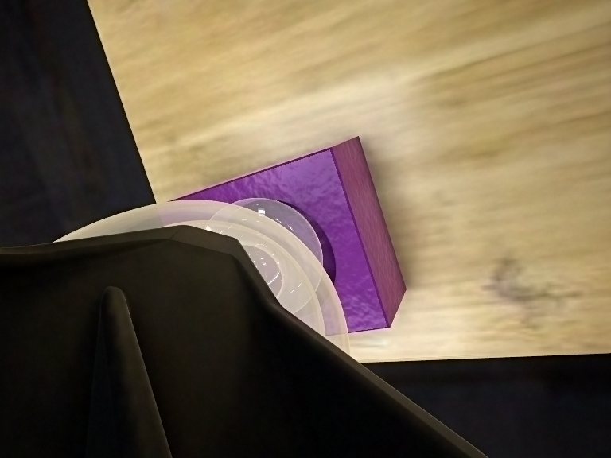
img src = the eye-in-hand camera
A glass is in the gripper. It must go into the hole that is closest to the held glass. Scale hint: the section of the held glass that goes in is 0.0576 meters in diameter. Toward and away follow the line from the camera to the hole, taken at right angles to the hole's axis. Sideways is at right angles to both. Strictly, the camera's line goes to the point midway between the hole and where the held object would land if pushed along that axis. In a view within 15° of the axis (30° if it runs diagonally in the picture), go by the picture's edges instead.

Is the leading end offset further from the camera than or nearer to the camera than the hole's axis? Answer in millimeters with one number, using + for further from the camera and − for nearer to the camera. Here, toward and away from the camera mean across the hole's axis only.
0
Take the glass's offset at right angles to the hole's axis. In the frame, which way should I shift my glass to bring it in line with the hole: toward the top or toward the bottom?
bottom
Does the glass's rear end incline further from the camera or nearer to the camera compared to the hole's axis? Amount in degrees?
14° nearer
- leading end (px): (260, 259)
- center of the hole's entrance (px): (275, 261)
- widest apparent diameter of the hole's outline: 127 px
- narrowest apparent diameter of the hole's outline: 106 px
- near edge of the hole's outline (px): (320, 226)
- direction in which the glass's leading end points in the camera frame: [0.11, -0.23, 0.97]
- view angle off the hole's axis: 33°
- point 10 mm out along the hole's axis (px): (265, 269)
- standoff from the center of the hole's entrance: 8 mm
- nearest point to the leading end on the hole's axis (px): (267, 267)
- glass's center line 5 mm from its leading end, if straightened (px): (255, 263)
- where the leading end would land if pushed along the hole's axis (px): (268, 253)
